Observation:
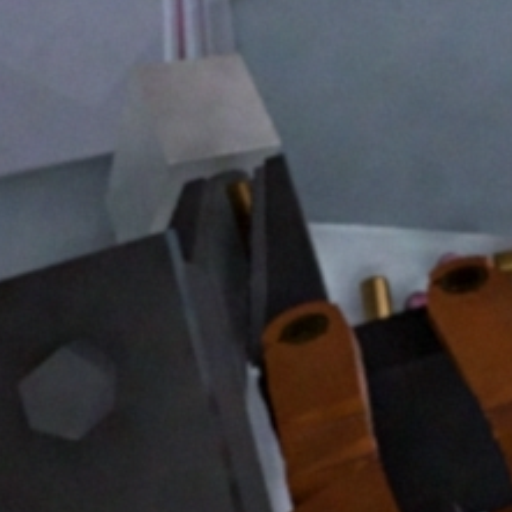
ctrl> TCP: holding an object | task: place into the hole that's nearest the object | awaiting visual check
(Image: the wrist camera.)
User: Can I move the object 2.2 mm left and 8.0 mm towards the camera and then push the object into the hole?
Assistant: Not yet. That move goes the wrong way. Shift the object 2.2 mm left and 8.0 mm away from the camera. Then push it straight in.
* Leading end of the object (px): [234, 189]
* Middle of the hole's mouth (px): [222, 187]
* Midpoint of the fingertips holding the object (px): [249, 222]
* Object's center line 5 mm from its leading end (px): [242, 209]
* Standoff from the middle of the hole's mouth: 6.0 mm
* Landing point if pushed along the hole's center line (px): [225, 166]
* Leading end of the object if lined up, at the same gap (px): [231, 210]
